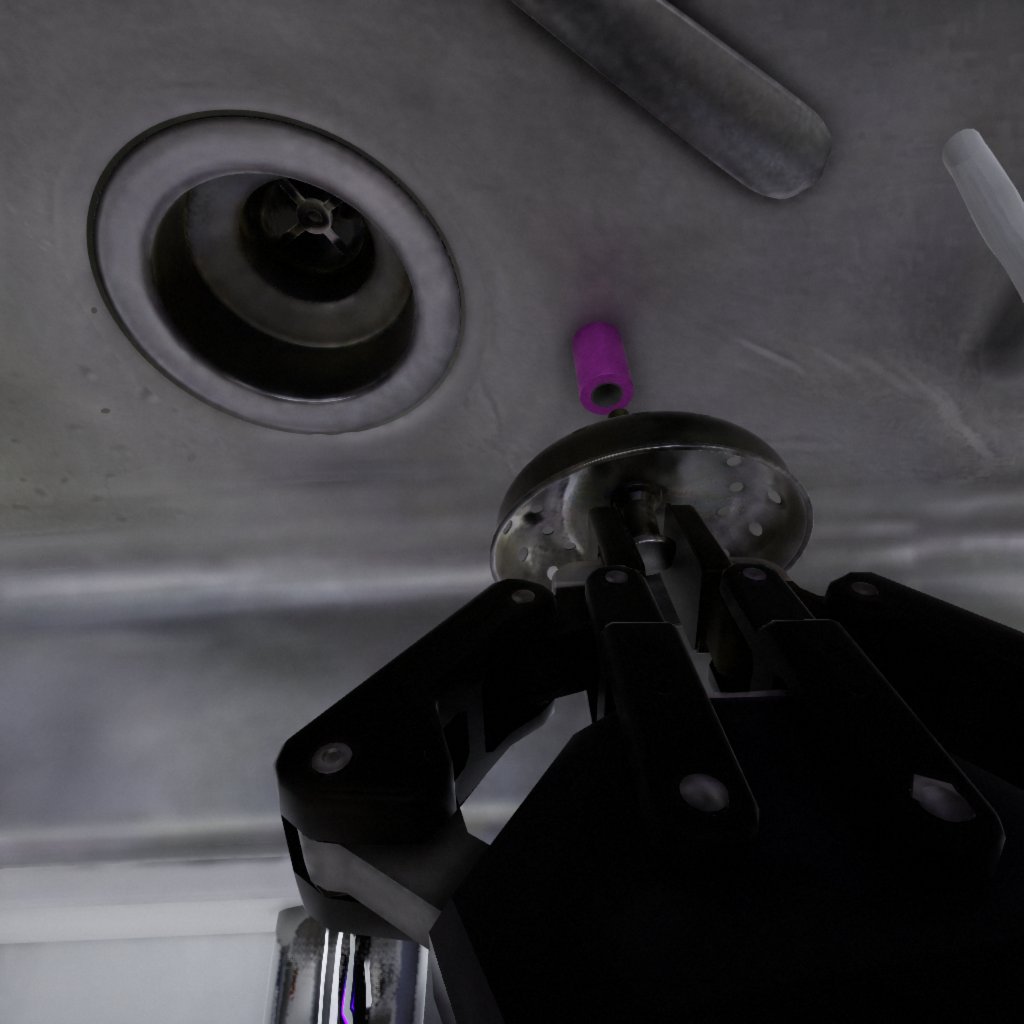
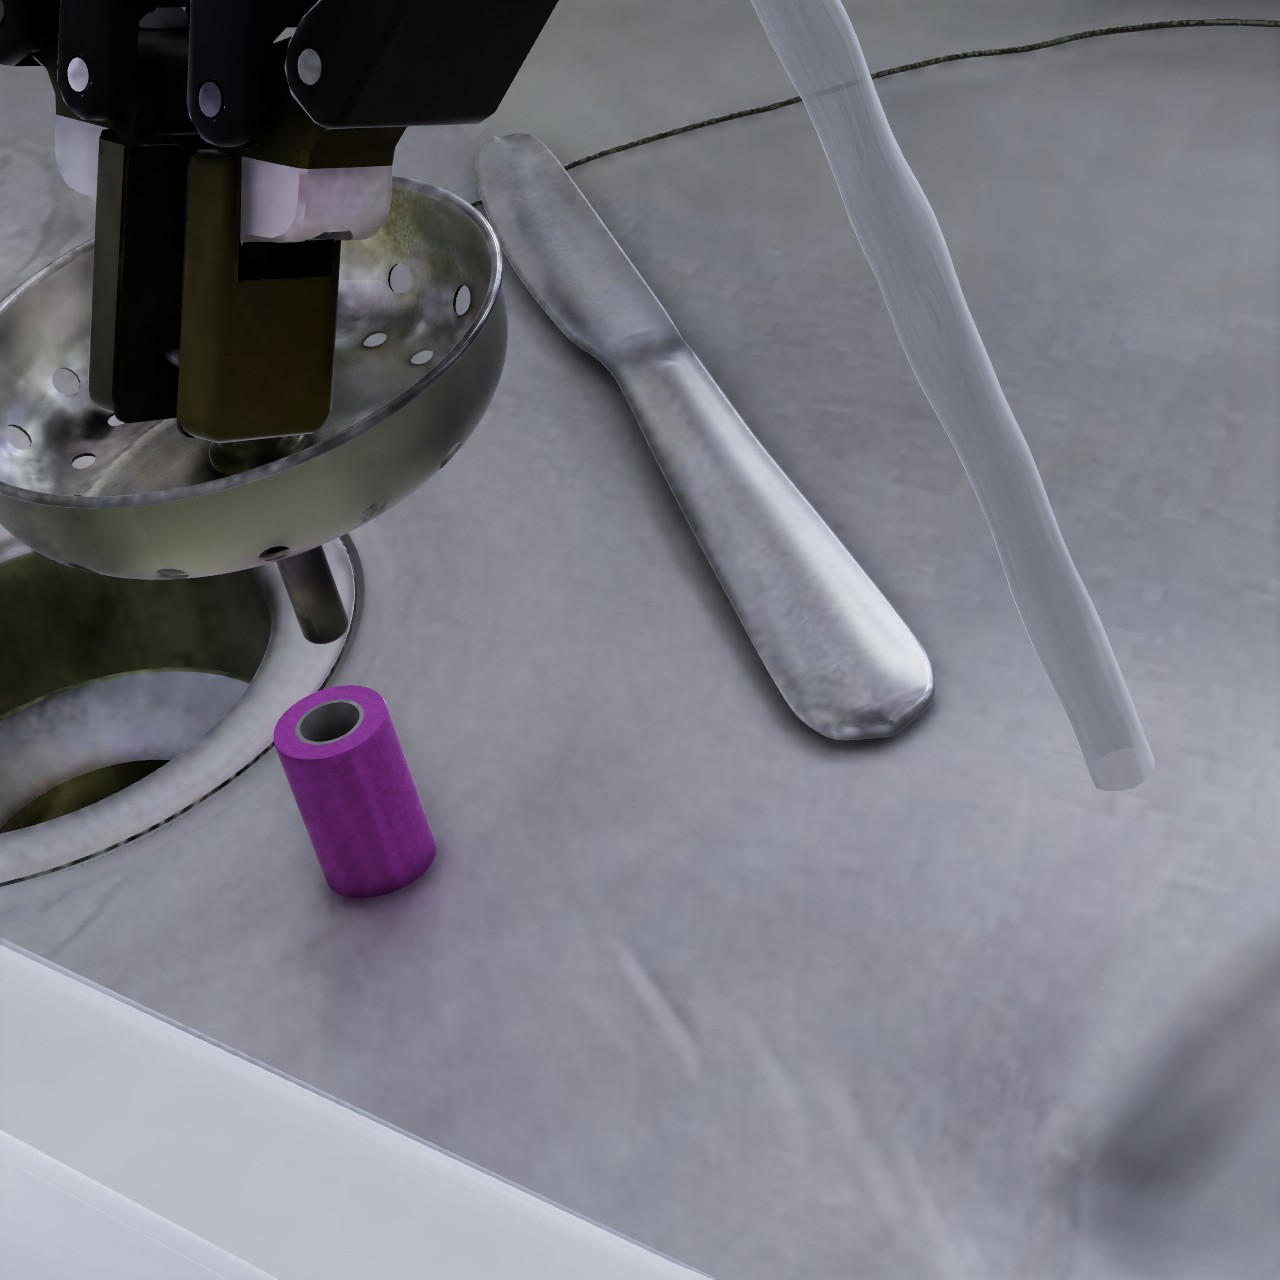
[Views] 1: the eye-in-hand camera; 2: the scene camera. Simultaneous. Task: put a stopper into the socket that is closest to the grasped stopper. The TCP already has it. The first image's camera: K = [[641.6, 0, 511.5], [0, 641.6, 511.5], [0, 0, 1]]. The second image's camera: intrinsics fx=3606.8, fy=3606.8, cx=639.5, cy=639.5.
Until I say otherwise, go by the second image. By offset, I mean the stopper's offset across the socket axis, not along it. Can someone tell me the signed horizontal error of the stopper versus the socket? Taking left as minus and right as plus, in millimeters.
+4.1 mm
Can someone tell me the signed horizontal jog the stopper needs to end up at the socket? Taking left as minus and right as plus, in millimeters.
-4.1 mm
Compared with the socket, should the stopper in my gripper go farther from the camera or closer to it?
It should go closer to the camera.
